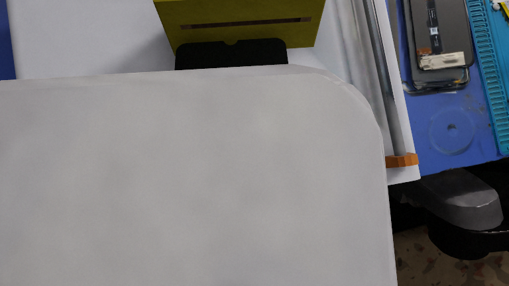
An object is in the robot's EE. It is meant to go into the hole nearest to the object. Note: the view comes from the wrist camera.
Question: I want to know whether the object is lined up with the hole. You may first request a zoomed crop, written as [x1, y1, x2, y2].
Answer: [90, 0, 330, 240]
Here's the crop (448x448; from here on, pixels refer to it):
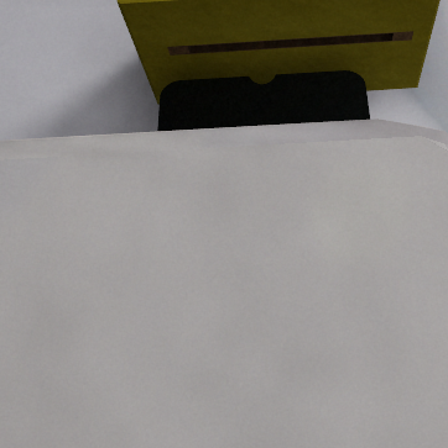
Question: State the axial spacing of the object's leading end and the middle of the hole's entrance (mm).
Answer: 12.6
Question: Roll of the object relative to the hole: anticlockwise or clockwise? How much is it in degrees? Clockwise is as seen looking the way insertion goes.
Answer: 1° anticlockwise
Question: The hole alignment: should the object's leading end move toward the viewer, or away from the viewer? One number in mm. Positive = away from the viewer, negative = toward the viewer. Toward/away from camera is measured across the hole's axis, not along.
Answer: -2.5
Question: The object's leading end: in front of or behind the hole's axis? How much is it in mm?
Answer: 2.5 mm behind
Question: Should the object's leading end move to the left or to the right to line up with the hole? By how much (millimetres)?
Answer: 11.2 mm right
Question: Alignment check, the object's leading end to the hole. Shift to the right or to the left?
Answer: Right
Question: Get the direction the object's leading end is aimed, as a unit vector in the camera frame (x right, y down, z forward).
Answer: [-0.06, -0.91, 0.41]
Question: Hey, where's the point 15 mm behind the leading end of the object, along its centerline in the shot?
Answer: [263, 109]
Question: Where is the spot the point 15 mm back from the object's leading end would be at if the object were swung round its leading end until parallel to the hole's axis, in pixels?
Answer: [264, 110]
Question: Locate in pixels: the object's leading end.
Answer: [262, 76]
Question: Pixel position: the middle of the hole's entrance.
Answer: [291, 43]
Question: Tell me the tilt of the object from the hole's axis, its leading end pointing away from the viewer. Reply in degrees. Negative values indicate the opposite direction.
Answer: +1
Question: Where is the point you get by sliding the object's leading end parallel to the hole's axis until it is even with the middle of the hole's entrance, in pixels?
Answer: [261, 50]
